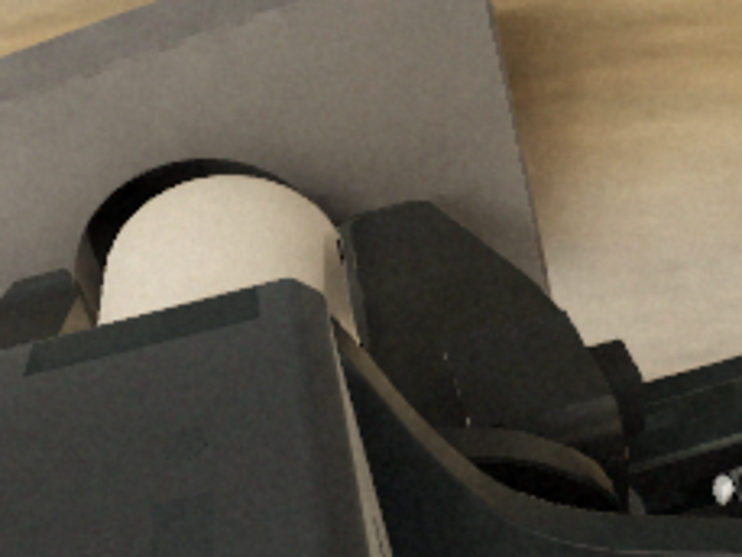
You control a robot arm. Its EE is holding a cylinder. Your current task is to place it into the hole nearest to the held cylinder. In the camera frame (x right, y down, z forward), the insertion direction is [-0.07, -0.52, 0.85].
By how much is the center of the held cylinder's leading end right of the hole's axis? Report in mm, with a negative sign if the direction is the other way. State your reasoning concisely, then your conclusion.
Leading end at (227,282), hole at (204,276)
Gap along the axis ≈ 1.9 mm
Pushed straight in, it lands at (226,275)
Its miss has a component of 22.1 px right
Scale that way ≈ 7.92 px/mm
Offset = 22.1 / 7.92 = 2.8 mm
Answer: 2.8
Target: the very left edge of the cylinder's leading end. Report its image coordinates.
(105,286)
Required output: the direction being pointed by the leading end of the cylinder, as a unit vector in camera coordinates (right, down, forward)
[-0.07, -0.53, 0.84]
